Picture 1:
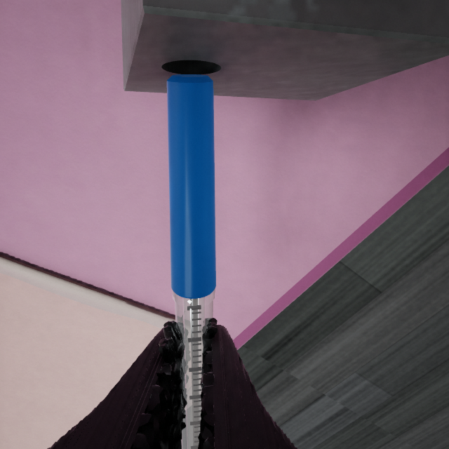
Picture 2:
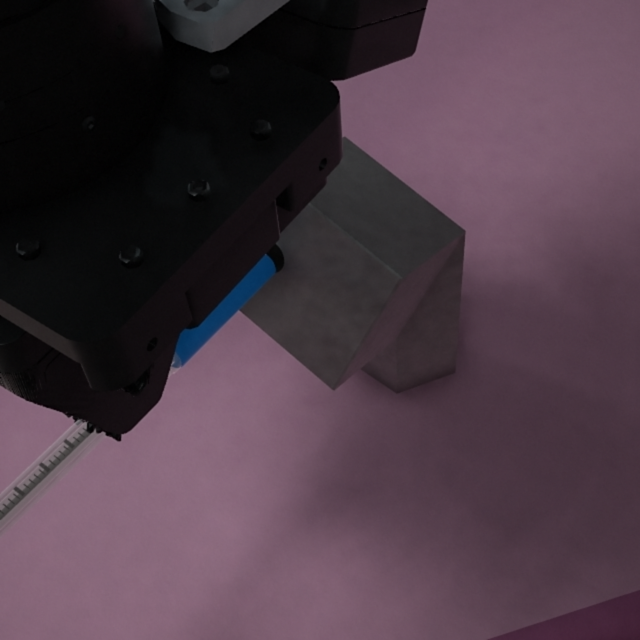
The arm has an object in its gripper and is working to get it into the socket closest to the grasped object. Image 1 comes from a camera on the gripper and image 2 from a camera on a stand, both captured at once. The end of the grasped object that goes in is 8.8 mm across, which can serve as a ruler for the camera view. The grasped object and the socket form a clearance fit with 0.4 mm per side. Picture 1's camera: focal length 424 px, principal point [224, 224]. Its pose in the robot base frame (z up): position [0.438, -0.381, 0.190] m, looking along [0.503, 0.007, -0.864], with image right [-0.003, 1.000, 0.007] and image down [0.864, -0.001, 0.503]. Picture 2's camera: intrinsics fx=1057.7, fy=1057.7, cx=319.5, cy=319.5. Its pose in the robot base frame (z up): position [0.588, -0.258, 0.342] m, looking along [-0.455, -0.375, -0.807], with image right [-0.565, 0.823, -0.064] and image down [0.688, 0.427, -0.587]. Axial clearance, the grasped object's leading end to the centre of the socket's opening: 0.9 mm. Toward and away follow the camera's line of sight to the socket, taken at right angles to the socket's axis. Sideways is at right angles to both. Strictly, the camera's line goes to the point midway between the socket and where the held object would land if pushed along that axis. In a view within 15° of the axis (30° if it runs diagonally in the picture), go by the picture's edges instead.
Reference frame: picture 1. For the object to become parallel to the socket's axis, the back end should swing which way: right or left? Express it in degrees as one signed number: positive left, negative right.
0.4
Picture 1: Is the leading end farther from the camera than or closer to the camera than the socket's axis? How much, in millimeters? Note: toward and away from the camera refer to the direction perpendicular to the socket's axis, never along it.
farther, 1.6 mm
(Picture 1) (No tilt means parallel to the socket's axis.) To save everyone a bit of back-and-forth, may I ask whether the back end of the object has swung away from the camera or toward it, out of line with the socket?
Away
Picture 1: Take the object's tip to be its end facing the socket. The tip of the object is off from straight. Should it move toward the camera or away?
away
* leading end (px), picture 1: [190, 75]
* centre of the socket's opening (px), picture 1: [191, 67]
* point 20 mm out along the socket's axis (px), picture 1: [192, 191]
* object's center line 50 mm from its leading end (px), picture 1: [194, 323]
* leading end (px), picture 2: [266, 262]
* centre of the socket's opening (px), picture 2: [269, 256]
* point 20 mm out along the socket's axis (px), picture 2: [225, 283]
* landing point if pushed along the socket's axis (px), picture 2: [268, 261]
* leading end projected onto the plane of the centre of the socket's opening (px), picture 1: [190, 70]
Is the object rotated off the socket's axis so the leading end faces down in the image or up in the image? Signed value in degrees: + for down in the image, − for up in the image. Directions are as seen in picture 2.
-10.0
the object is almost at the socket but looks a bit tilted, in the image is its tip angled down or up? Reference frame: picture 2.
its tip is angled up.
